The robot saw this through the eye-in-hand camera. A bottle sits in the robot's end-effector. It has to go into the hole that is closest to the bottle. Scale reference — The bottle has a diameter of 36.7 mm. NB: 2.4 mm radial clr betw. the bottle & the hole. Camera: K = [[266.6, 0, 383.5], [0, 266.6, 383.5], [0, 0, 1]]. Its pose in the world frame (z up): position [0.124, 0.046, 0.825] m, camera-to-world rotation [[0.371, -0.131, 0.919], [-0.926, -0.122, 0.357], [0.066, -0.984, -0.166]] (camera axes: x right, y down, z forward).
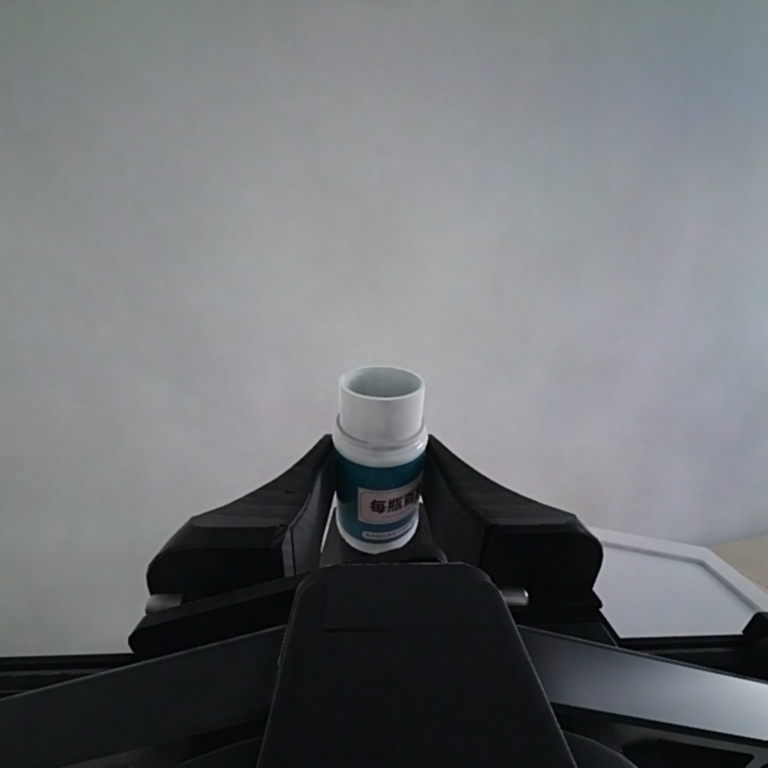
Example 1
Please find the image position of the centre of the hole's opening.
[381, 539]
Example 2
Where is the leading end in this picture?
[377, 516]
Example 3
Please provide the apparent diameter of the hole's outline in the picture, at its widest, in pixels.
87
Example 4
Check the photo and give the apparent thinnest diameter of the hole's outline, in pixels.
82
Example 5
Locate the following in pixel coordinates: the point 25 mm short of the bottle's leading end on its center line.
[378, 474]
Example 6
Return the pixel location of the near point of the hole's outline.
[389, 587]
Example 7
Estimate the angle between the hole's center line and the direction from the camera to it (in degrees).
30
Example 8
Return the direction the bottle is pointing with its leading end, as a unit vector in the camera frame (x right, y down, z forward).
[-0.04, 0.92, 0.40]
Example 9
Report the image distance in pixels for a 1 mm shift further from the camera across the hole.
2.0
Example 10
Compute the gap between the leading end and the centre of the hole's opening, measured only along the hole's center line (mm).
18.8
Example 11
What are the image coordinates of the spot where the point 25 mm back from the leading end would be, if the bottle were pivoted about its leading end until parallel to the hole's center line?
[371, 480]
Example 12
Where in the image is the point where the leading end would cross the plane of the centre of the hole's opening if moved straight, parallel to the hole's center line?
[380, 539]
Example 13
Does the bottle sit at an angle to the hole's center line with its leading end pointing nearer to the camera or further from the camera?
nearer
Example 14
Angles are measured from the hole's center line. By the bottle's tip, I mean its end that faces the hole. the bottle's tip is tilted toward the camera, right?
yes
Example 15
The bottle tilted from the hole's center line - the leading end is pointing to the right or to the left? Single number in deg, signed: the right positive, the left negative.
-8
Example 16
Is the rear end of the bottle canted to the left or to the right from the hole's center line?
right
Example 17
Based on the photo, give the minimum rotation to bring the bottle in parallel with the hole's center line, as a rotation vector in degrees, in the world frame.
[-3, -9, -1]
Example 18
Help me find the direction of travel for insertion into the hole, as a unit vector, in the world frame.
[0.39, 0.00, -0.92]
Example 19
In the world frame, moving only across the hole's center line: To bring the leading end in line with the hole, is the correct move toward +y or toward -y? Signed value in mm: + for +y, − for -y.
-0.3
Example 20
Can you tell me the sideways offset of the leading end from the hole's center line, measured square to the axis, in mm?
0.4
